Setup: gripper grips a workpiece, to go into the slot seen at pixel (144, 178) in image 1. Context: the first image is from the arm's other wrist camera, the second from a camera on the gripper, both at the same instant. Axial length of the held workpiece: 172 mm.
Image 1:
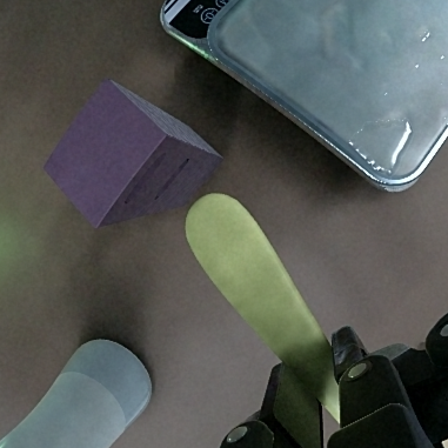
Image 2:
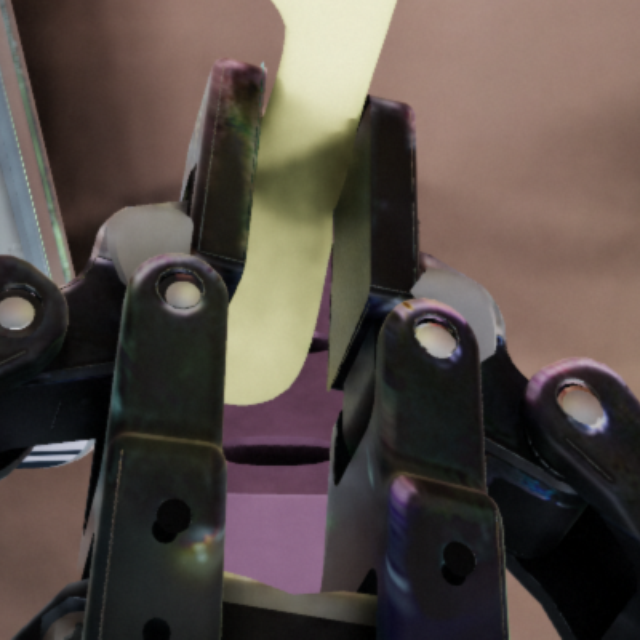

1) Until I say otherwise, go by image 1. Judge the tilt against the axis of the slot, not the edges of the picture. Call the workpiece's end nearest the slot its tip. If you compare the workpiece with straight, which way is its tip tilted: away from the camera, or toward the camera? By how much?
Away from the camera, 6 degrees

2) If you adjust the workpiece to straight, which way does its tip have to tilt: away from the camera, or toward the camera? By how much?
Toward the camera, 6 degrees
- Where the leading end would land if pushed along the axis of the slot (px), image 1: (154, 157)

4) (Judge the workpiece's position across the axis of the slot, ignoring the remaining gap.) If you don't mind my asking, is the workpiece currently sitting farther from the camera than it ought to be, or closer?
closer

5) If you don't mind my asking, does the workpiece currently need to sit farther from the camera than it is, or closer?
farther
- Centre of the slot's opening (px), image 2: (277, 450)
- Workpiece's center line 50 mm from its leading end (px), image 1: (285, 327)
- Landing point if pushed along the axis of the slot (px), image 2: (230, 473)
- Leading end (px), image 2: (227, 398)
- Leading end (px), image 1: (198, 199)

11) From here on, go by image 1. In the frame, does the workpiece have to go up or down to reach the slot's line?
It has to go down in the frame.

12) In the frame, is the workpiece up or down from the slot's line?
It's up from the line in the frame.
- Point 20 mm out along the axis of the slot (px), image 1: (184, 216)
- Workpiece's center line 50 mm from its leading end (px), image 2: (280, 230)
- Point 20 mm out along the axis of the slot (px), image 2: (276, 380)
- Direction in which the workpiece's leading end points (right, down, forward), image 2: [-0.21, 0.75, 0.63]

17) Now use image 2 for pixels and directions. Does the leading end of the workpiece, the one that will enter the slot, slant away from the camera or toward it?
away

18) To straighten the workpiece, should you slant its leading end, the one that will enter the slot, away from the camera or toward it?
toward

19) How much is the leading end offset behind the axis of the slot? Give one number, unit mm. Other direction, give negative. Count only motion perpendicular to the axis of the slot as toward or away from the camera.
-5

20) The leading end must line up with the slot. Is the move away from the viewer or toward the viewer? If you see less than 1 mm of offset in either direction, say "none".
Away
